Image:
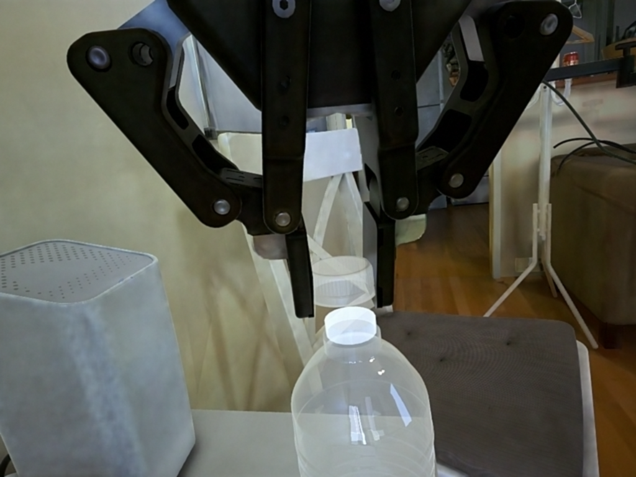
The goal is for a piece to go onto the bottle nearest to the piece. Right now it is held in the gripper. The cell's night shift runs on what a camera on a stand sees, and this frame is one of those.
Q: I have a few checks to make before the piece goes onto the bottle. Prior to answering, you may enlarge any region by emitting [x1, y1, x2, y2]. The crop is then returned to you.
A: [280, 250, 410, 380]
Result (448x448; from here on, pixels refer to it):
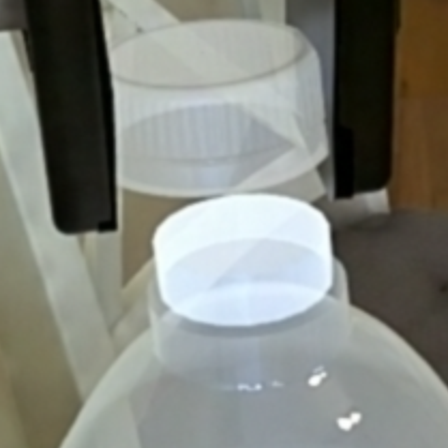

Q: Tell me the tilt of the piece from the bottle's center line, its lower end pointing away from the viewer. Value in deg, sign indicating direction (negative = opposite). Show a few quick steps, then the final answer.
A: Lower end at (212, 145)
10 mm back along its center line: (204, 63)
If it were straight, that would be at (203, 63)
The difference has a component of 0.2 px away from the viewer
At about 2.94 px/mm, that's 0.2 / 2.94 = 0.1 mm
Its upper end leans asin(0.1 / 10) = 1° that way, so its lower end points toward the viewer
Answer: -1

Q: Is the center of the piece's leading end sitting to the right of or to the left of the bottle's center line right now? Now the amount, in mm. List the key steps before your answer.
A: Lower end at (212, 145), bottle at (240, 231)
Gap along the axis ≈ 15.3 mm
Pushed straight on, it lands at (225, 265)
Its miss has a component of 18.6 px to the left
Scale that way ≈ 8.27 px/mm
Offset = 18.6 / 8.27 = 2.2 mm
Answer: left, 2.2 mm

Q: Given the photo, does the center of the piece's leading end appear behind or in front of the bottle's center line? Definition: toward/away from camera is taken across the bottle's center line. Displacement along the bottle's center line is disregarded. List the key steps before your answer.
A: Lower end at (212, 145), bottle at (240, 231)
Gap along the axis ≈ 15.3 mm
Pushed straight on, it lands at (225, 265)
Its miss has a component of 32.0 px toward the viewer
Scale that way ≈ 3.91 px/mm
Offset = 32.0 / 3.91 = 8.2 mm
Answer: in front
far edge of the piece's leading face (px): (208, 102)
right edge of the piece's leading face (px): (333, 135)
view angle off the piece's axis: 67 degrees
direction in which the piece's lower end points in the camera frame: [0.10, 0.96, 0.24]
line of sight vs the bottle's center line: 63 degrees
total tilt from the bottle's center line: 1 degree
